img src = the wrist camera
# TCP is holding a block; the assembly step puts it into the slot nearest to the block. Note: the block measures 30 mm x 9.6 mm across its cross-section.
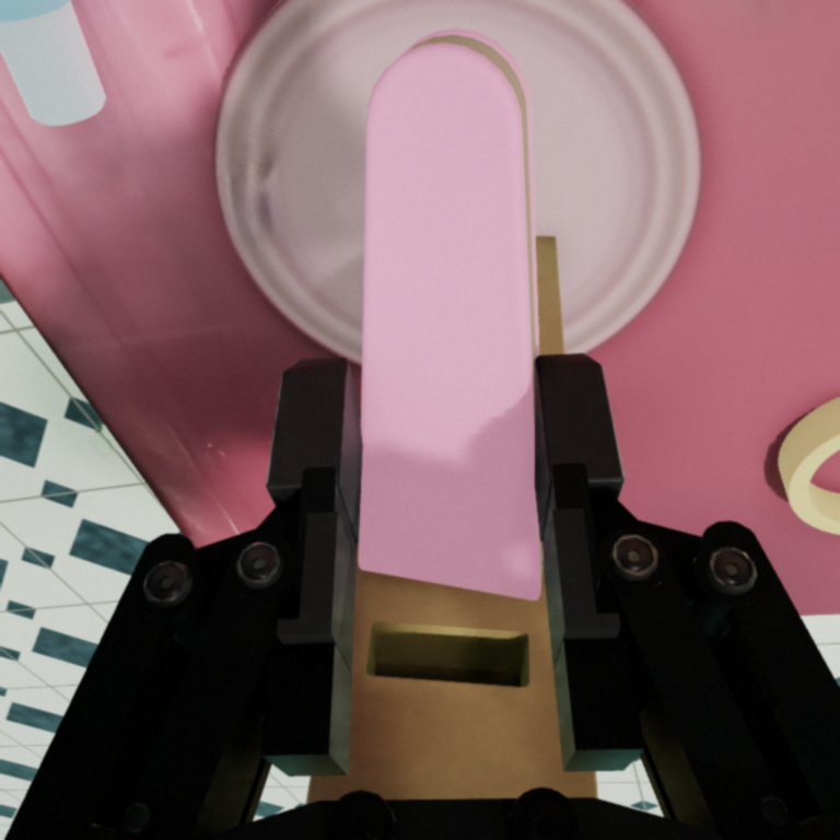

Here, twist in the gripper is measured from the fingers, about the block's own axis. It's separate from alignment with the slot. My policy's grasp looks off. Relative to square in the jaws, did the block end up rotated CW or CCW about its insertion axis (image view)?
CW
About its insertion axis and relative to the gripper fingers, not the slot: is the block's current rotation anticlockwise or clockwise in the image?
clockwise
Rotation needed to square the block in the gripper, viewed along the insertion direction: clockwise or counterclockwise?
Counterclockwise
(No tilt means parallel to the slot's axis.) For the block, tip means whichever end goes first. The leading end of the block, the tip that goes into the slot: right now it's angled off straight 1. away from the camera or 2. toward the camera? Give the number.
2
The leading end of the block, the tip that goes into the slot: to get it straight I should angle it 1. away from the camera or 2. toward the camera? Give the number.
1
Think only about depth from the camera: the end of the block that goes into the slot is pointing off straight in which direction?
Toward the camera
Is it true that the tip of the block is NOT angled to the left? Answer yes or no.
yes
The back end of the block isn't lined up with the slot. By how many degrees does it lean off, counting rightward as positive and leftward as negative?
-1.5°
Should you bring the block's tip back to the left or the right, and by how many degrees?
The left, 1.5°
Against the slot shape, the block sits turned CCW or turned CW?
CW
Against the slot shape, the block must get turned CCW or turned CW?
CCW
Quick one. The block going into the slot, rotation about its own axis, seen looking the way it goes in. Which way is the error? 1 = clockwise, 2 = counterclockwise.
1
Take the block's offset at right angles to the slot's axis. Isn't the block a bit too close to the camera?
Yes
